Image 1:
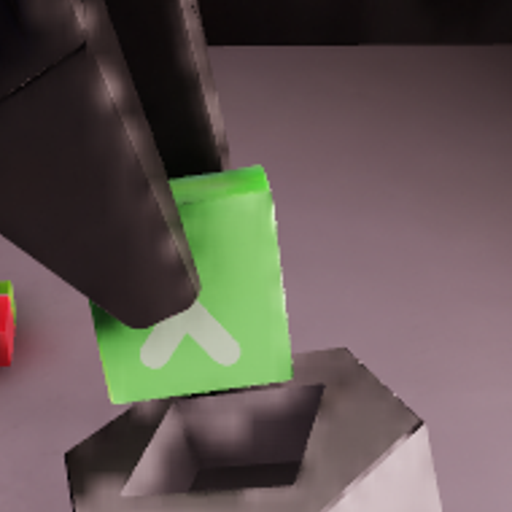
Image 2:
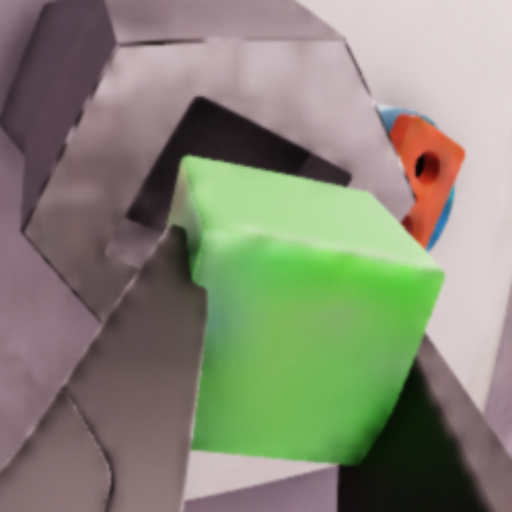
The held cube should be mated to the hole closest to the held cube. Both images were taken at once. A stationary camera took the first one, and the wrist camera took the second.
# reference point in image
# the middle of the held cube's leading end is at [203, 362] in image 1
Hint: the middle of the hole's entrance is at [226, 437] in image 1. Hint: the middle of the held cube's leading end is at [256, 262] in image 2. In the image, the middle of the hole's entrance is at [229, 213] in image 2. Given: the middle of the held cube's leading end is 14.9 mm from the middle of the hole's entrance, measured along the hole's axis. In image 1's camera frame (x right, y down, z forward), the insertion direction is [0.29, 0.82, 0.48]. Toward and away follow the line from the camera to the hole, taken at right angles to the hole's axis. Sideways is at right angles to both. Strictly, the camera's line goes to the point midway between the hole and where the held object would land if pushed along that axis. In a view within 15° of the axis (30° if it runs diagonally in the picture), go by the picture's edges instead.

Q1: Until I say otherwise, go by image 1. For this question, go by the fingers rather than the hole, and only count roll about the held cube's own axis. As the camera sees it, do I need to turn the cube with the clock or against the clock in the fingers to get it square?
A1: with

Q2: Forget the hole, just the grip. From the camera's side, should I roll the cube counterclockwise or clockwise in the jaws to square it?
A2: clockwise

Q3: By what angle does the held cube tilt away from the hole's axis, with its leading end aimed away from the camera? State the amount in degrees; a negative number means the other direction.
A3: -5.0

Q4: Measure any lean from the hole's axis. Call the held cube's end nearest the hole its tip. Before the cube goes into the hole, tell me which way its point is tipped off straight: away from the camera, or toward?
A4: Toward

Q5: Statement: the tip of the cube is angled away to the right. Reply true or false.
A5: false

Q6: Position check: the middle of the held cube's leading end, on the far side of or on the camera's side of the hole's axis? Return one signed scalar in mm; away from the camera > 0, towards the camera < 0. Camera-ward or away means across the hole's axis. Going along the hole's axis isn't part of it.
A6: -0.5

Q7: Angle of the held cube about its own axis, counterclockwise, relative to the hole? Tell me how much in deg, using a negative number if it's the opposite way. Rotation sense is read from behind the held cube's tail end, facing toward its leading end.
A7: 16.5

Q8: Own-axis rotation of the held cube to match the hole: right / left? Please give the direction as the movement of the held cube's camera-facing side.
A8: Left

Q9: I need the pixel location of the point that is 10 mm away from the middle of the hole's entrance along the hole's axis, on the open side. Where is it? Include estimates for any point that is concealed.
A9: [210, 387]

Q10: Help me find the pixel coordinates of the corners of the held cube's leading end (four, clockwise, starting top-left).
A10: [130, 346], [282, 324], [294, 381], [110, 406]

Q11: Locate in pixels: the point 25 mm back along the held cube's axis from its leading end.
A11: [177, 204]

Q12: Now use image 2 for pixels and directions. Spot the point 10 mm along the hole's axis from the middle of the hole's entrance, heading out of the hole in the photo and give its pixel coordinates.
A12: [244, 246]

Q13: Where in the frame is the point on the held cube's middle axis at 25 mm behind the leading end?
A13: [294, 354]

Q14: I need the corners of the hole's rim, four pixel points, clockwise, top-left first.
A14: [195, 93], [355, 175], [257, 313], [102, 254]

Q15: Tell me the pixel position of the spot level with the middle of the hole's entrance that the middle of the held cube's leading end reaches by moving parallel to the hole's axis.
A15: [233, 211]

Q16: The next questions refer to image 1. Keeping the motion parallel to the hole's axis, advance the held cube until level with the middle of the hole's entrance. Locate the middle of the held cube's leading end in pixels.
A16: [228, 438]

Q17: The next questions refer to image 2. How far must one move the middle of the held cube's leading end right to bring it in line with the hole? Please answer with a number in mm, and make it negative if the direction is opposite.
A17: -0.6
